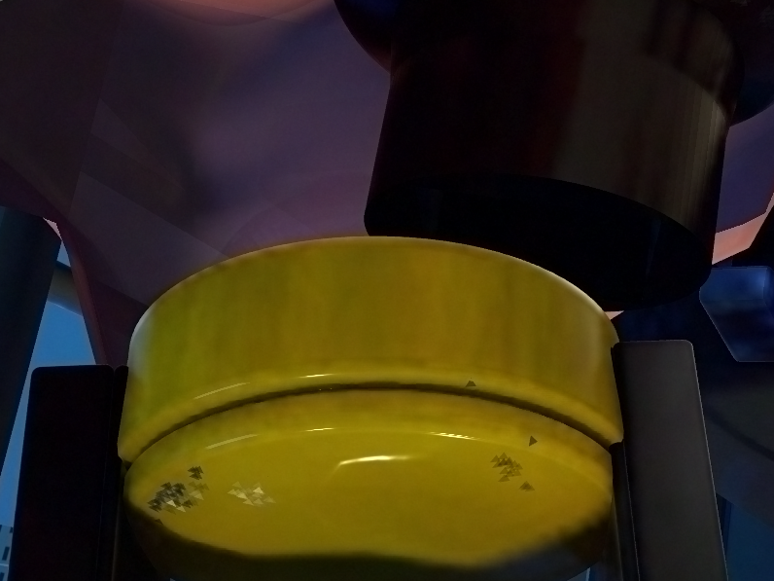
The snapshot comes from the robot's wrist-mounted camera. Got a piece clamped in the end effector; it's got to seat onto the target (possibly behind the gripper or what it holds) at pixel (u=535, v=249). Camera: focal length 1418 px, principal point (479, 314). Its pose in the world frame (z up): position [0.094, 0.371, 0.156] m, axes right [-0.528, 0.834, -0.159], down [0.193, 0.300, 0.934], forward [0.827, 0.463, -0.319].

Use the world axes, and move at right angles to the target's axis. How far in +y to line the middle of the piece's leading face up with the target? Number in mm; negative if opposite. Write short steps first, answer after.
Move right ≈ 11.6 mm, along [-0.48, 0.88, 0.00]
Move away from the camera ≈ 6.8 mm, along [0.88, 0.48, 0.00]
y: 11.6 × 0.88 + 6.8 × 0.48 = 13.5 mm
Final answer: 13.5

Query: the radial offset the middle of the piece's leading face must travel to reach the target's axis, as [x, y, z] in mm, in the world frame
[0.5, 13.5, 0.0]

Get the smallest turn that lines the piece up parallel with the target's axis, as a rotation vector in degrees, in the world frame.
[3, 16, 0]

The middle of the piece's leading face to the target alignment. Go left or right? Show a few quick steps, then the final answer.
Leading end at (377, 371), target at (535, 249)
Gap along the axis ≈ 15.8 mm
Pushed straight on, it lands at (411, 198)
Its miss has a component of 131.6 px left
Scale that way ≈ 11.31 px/mm
Offset = 131.6 / 11.31 = 11.6 mm
Final answer: right

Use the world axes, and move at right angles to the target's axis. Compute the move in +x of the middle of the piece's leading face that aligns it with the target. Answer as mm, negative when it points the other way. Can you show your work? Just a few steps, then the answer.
Move right ≈ 11.6 mm, along [-0.48, 0.88, 0.00]
Move away from the camera ≈ 6.8 mm, along [0.88, 0.48, 0.00]
x: 11.6 × -0.48 + 6.8 × 0.88 = 0.4 mm
Final answer: 0.4

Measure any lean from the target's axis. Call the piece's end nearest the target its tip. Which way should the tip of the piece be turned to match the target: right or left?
Right

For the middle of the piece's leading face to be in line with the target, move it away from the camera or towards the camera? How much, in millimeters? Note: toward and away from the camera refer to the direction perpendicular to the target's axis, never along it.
6.8 mm away

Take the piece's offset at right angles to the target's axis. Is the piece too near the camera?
Yes

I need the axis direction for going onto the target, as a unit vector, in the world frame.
[0.00, 0.00, -1.00]

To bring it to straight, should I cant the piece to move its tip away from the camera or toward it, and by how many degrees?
Tip toward the camera, 13°

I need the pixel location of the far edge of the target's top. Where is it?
(519, 305)

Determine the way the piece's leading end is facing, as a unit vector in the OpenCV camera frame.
[-0.03, -0.86, 0.51]

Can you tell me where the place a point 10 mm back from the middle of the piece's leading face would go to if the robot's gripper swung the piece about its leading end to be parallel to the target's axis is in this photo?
(355, 489)
